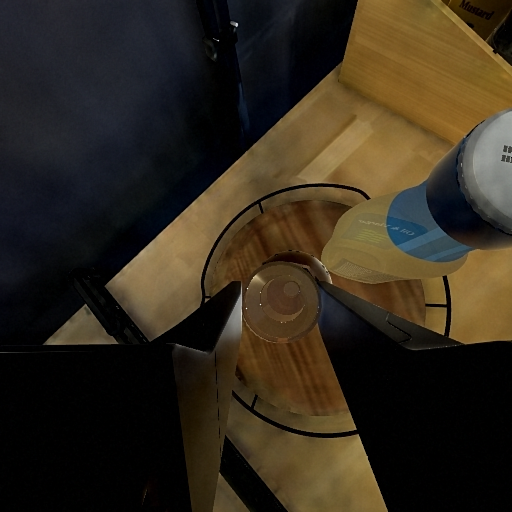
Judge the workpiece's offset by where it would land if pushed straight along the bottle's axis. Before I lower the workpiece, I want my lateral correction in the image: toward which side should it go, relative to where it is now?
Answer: The right.
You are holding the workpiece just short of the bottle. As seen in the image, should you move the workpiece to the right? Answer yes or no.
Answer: Yes
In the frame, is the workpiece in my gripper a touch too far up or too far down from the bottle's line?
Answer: down
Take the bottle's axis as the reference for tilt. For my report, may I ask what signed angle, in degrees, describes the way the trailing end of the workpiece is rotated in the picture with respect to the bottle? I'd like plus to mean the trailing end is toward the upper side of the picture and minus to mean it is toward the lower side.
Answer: +8°
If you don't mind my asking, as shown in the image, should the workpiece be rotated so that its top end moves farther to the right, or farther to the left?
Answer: Its top end should move 8° farther to the left.
